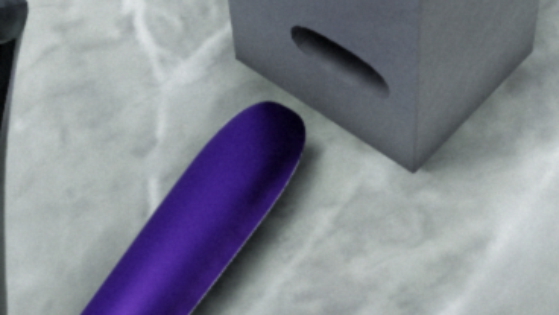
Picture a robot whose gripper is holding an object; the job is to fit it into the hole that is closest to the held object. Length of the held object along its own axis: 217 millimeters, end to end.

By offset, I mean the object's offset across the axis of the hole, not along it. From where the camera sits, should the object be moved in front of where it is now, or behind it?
in front
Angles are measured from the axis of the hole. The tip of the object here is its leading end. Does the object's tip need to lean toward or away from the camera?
It needs to lean toward the camera.
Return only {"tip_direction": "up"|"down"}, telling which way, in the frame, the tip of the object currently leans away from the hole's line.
{"tip_direction": "up"}
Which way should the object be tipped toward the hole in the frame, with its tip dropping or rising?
dropping
